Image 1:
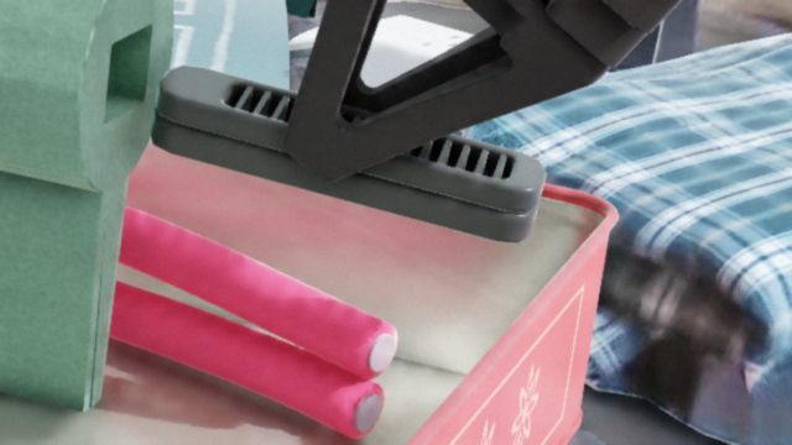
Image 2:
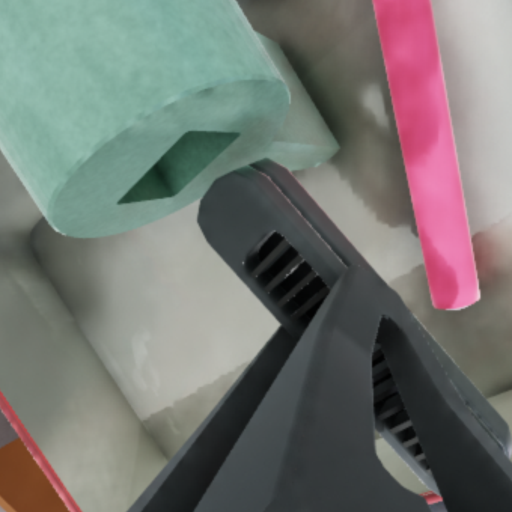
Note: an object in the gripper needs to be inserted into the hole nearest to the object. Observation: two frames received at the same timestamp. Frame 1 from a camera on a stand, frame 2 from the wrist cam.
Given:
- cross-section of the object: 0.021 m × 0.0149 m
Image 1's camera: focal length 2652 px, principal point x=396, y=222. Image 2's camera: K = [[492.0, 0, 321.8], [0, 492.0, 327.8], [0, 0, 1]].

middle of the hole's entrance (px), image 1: x=128, y=73
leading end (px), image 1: x=158, y=102
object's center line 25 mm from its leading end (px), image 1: x=259, y=129
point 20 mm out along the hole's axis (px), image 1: x=207, y=89
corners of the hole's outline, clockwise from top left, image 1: x=111, y=44, x=152, y=22, x=144, y=101, x=103, y=125
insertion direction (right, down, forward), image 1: [-0.95, -0.21, 0.24]
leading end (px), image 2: x=225, y=181
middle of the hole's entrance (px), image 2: x=179, y=168
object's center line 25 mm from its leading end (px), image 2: x=298, y=264
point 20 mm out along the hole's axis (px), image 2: x=229, y=246
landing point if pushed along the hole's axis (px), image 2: x=209, y=156
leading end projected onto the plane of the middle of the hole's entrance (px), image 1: x=132, y=96

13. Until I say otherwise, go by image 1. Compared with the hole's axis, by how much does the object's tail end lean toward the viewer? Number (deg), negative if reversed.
-9

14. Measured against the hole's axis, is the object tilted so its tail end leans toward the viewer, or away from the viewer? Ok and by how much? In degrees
9 degrees away

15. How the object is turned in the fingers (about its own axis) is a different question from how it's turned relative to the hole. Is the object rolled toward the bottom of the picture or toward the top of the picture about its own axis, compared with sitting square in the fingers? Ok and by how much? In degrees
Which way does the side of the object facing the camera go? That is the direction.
4 degrees down

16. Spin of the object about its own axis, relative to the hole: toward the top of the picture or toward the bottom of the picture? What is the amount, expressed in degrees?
8 degrees down

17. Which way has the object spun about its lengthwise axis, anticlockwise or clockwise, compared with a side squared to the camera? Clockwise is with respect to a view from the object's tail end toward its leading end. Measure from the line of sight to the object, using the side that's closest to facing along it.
anticlockwise

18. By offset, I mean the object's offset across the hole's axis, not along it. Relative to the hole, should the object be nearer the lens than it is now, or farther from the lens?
Nearer

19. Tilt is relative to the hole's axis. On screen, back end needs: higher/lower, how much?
Higher, 3°

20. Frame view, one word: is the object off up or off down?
down

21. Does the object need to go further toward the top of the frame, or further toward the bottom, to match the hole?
Further toward the top

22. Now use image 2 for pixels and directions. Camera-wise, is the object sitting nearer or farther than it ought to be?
farther
